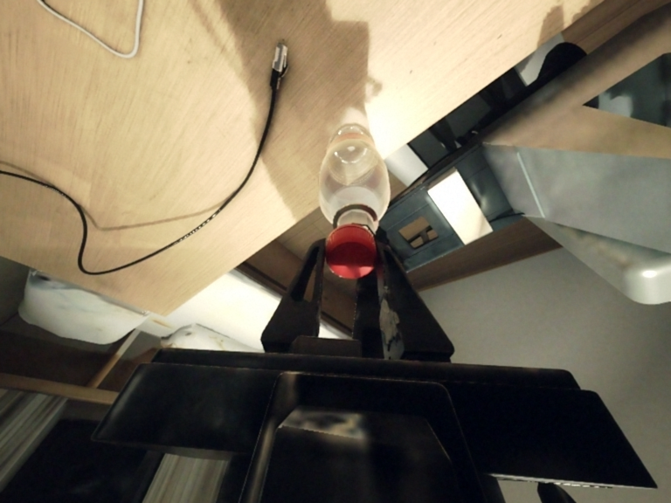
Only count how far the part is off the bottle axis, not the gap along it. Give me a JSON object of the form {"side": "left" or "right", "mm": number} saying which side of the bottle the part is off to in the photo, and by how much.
{"side": "left", "mm": 3.7}
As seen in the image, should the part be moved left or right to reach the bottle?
Right
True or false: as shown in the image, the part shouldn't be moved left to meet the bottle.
True
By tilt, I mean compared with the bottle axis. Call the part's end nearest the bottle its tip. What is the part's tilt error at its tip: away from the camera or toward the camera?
The tip is off by 9.8° away from the camera.
